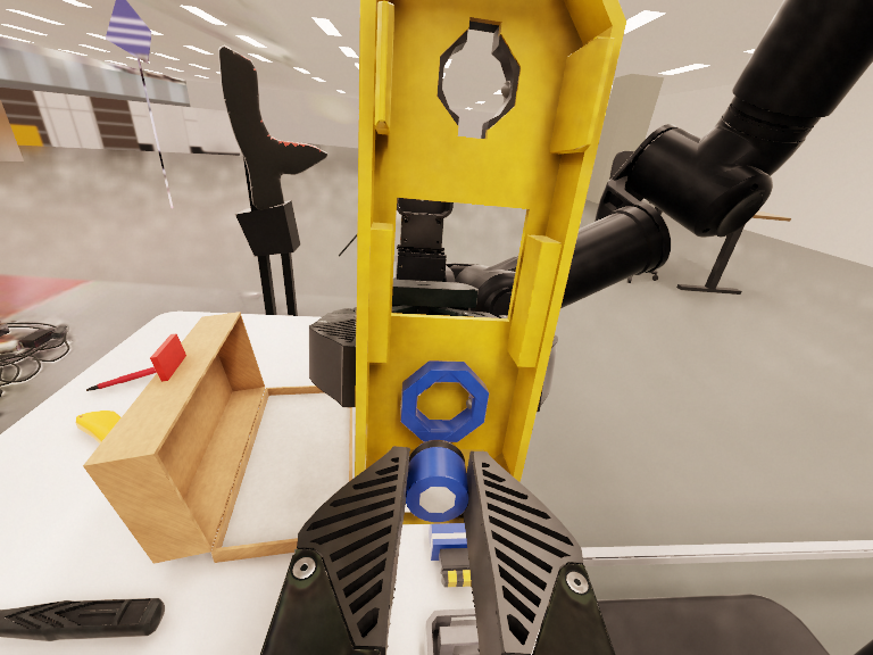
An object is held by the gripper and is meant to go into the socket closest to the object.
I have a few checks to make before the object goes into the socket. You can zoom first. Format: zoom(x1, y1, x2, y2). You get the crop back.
zoom(340, 340, 550, 550)
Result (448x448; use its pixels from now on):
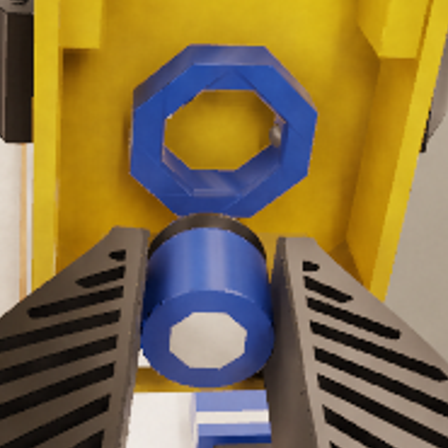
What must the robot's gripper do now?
Swing the object's tail end 5.6 degrees to the right, pivoting on its leading end. Move the object 7.1 mm to the right and 11.5 mm nearer to the camera. Then guide it straight in.
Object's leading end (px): (205, 253)
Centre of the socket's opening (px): (223, 145)
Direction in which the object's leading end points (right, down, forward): [-0.02, -0.39, 0.92]
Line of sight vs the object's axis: 42.7 degrees
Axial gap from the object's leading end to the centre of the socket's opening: 15.7 mm
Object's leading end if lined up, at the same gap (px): (234, 196)
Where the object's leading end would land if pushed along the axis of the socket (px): (197, 198)
